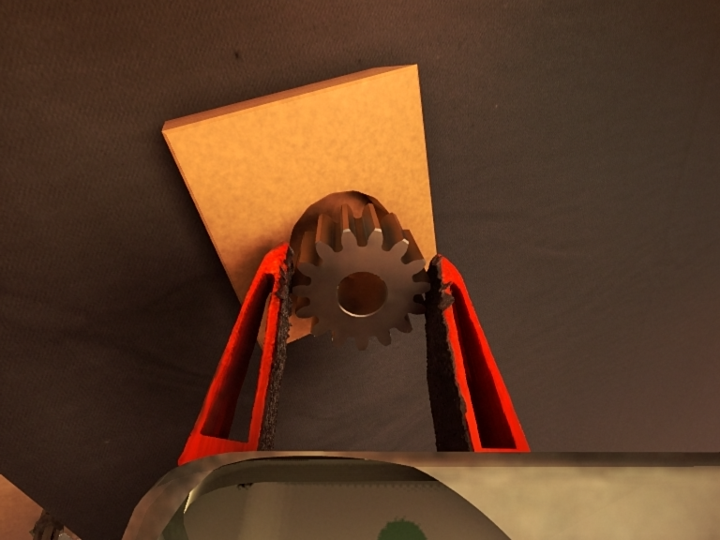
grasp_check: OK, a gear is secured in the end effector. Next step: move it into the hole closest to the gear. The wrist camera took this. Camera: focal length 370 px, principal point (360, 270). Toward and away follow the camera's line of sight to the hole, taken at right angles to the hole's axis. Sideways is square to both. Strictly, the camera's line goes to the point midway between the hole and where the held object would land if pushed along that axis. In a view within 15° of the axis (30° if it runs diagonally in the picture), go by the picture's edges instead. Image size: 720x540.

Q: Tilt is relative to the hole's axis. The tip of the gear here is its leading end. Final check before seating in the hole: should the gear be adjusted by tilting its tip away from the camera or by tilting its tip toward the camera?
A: It should be adjusted by tilting its tip 14° toward the camera.
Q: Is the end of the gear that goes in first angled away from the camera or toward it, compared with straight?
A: away
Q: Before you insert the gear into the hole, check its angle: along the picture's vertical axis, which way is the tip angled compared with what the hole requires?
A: Up
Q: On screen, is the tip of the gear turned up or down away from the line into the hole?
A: up
